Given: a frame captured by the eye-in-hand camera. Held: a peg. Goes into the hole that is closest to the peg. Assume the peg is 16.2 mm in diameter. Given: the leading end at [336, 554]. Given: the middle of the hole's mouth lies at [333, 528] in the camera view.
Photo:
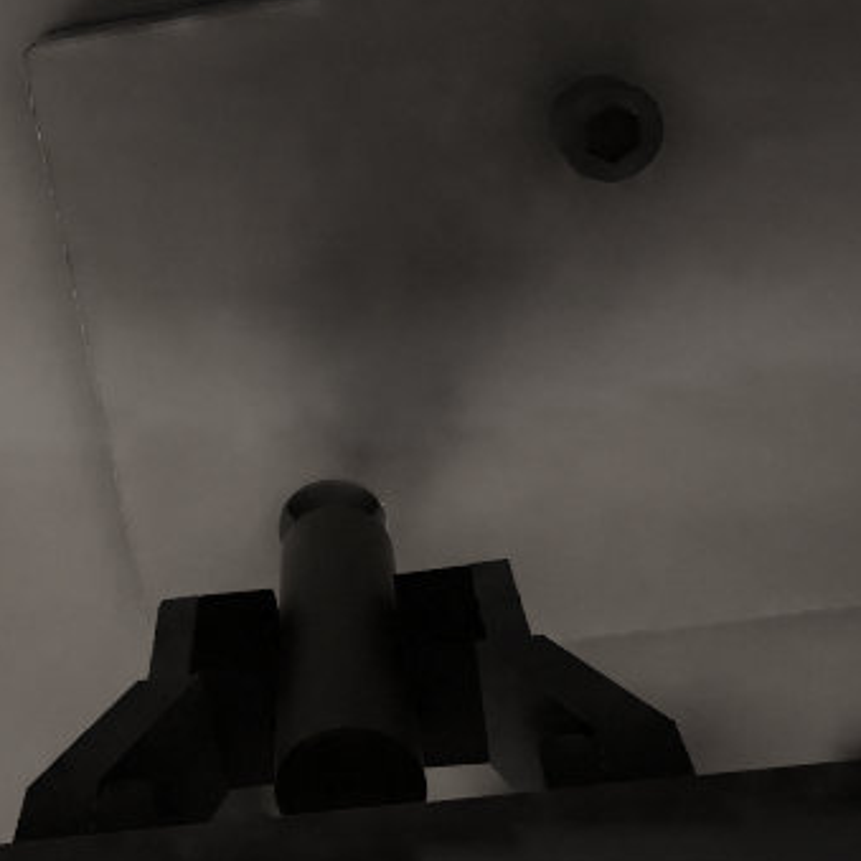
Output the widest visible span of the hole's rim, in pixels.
109 px
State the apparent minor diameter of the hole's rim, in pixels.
95 px
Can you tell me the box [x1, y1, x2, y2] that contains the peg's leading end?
[280, 503, 393, 603]
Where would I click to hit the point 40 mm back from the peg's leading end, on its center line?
[347, 739]
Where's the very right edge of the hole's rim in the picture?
[388, 526]
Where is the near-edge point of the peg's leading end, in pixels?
[334, 503]
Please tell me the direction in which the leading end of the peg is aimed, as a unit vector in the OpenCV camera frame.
[0.06, -0.30, 0.95]
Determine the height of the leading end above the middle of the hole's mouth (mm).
14.0 mm
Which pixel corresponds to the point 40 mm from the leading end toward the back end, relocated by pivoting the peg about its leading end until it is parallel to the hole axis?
[346, 737]
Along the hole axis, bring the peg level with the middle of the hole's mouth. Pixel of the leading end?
[334, 507]
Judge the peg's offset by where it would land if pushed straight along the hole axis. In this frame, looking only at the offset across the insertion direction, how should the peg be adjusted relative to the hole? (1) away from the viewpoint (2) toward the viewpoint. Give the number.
1
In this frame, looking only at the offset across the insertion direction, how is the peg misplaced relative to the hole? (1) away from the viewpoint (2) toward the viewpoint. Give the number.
2
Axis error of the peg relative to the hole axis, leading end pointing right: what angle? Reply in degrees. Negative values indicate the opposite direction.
0
